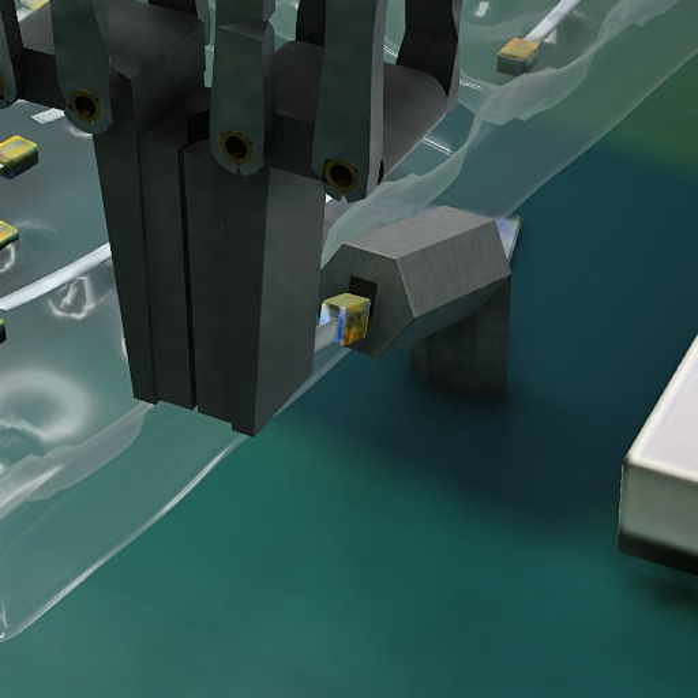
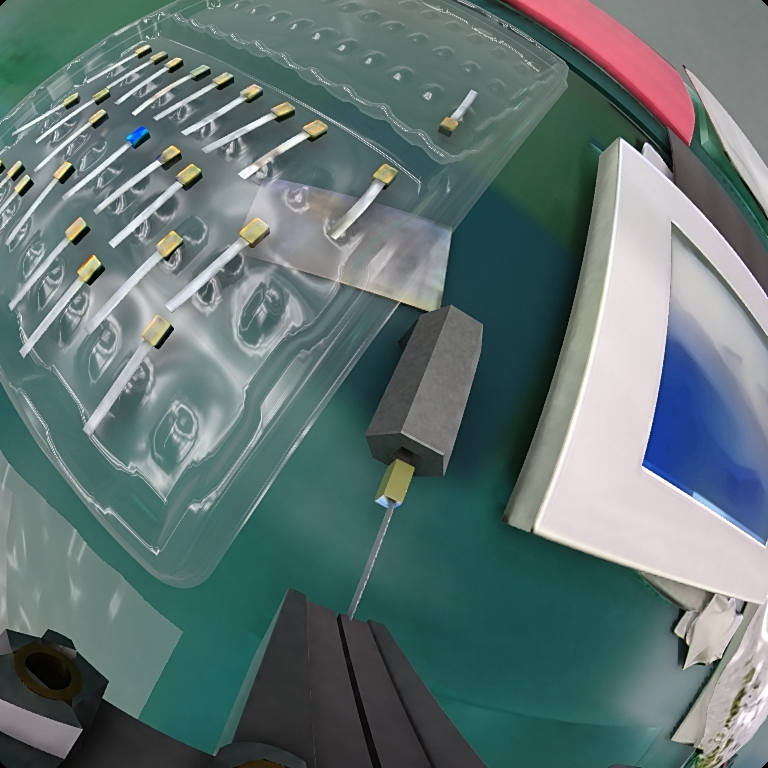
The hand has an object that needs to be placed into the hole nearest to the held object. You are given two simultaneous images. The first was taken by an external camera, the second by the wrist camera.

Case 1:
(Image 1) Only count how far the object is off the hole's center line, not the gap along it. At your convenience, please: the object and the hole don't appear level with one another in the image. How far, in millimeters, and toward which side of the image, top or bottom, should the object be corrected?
Toward the top, 2 mm
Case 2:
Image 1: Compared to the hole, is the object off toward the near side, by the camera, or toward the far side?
Toward the far side, 1 mm.
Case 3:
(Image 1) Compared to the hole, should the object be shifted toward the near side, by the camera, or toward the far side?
Toward the near side, 1 mm.
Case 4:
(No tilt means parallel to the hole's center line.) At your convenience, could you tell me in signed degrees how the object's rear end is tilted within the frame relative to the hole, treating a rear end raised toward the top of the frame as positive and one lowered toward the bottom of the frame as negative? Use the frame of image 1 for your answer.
+1.7°
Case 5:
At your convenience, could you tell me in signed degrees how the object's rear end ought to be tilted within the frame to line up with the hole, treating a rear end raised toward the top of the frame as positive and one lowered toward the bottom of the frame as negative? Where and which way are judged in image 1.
-1.7°
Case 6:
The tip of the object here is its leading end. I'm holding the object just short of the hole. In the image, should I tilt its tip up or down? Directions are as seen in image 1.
Up
